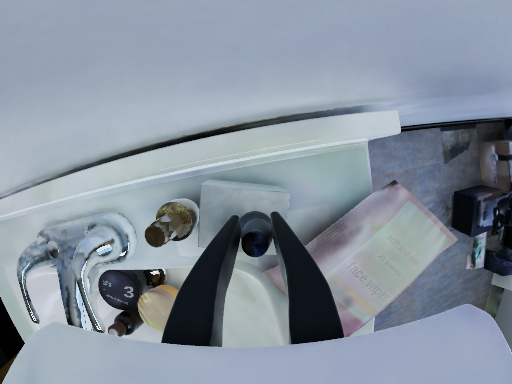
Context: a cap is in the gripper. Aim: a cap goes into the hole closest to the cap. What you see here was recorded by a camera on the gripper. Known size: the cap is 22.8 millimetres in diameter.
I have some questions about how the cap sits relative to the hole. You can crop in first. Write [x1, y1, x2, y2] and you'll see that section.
[210, 190, 310, 290]
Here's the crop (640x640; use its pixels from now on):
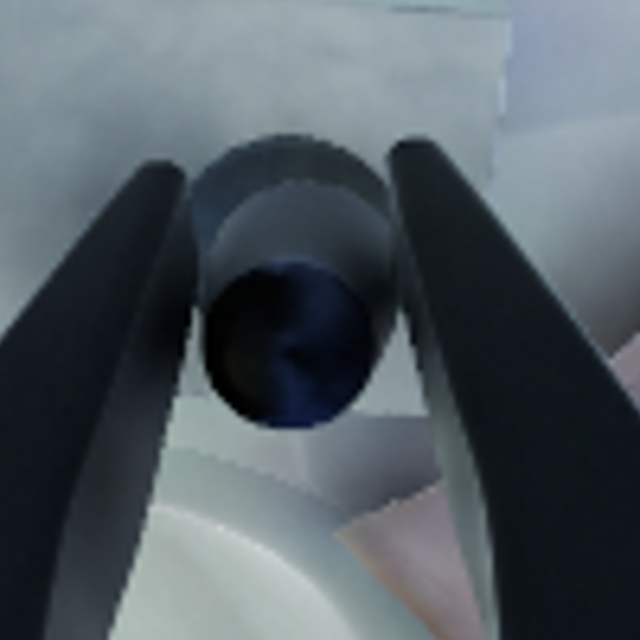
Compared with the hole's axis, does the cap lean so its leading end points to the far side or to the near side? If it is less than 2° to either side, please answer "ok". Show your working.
Leading end at (306, 278)
30 mm back along its center line: (290, 336)
If it were straight, that would be at (301, 375)
The difference has a component of 37.7 px to the near side
At about 9.56 px/mm, that's 37.7 / 9.56 = 3.9 mm
Its tail end leans asin(3.9 / 30) = 7° that way, so its leading end points to the far side
=> Far side
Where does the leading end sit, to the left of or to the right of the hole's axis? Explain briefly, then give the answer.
Leading end at (306, 278), hole at (289, 246)
Gap along the axis ≈ 5.6 mm
Pushed straight in, it lands at (307, 263)
Its miss has a component of 18.7 px right
Scale that way ≈ 8.46 px/mm
Offset = 18.7 / 8.46 = 2.2 mm
=> Right
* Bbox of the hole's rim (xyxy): [174, 135, 404, 353]
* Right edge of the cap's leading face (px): (405, 285)
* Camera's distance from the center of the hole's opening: 18.9 cm
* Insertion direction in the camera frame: [0.02, -0.16, 0.99]
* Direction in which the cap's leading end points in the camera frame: [0.06, -0.02, 1.00]
